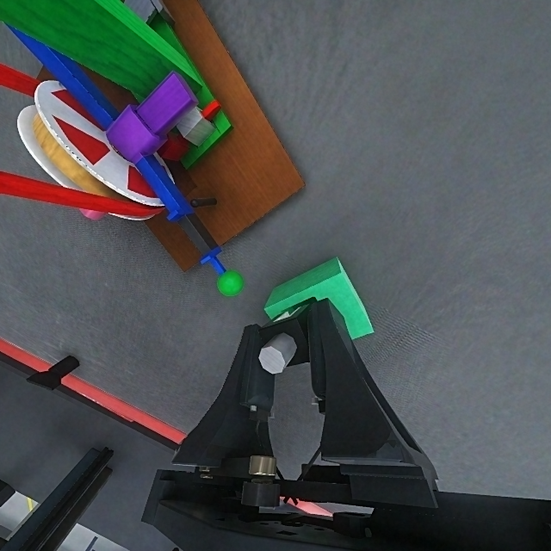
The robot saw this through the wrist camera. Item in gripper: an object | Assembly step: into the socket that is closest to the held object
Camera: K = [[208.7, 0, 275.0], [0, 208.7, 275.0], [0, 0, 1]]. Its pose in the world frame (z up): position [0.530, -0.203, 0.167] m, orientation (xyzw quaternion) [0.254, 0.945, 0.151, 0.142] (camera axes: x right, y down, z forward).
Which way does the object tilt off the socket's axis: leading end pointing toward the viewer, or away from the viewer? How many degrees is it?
10.4° away
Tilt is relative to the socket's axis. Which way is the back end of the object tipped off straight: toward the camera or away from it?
The back end is tipped toward the camera.
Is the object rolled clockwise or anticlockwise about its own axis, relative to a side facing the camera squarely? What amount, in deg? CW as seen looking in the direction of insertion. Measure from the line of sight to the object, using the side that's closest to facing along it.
28.0° clockwise
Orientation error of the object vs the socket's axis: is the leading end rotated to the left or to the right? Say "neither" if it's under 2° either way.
right
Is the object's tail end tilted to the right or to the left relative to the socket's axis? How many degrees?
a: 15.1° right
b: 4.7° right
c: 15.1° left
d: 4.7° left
c
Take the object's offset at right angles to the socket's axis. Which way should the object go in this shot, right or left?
It should go right.
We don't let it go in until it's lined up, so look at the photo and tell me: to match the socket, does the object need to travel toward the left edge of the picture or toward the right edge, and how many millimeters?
Toward the right edge, 3 mm
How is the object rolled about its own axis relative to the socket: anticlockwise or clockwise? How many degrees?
2.4° clockwise
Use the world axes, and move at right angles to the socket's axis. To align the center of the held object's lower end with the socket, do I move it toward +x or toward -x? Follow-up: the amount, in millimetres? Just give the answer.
2 mm -x
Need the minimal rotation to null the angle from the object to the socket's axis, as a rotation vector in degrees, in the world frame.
[-17, -7, 0]
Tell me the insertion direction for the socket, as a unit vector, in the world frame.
[0.00, 0.00, -1.00]
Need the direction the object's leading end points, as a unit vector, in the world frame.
[-0.11, 0.29, -0.95]
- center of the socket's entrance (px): (305, 318)
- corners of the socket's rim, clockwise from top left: (279, 311), (314, 295), (332, 325), (297, 338)
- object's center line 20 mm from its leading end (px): (290, 337)
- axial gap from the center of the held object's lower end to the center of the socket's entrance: 9 mm
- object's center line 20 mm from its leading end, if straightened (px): (298, 345)
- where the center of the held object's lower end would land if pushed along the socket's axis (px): (302, 318)
